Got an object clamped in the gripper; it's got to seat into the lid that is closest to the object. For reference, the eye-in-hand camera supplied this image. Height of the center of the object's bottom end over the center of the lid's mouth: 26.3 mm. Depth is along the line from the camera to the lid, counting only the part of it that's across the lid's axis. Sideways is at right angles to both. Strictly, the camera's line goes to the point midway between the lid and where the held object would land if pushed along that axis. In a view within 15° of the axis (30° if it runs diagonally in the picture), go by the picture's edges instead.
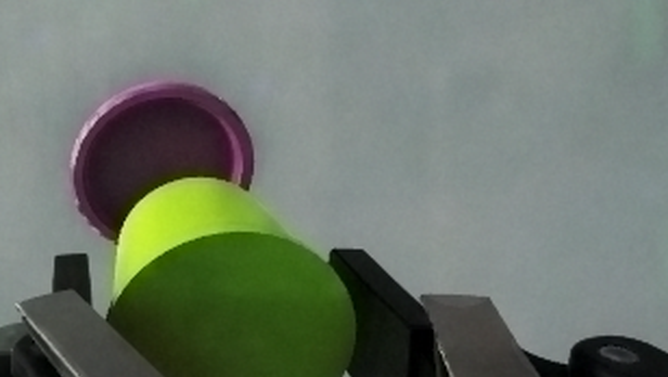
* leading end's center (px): (194, 244)
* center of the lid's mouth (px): (162, 171)
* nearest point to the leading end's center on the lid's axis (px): (175, 205)
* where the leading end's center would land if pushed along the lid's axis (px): (179, 206)

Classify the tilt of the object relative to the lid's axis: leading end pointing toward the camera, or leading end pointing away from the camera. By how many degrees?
away, 0.5 degrees

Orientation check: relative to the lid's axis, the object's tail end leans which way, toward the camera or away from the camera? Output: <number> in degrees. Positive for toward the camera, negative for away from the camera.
0.5

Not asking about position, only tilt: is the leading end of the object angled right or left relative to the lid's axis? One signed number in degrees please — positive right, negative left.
-1.5

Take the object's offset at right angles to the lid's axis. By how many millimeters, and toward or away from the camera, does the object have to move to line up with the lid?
11.4 mm toward the camera.

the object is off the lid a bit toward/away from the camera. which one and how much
away, 11.4 mm
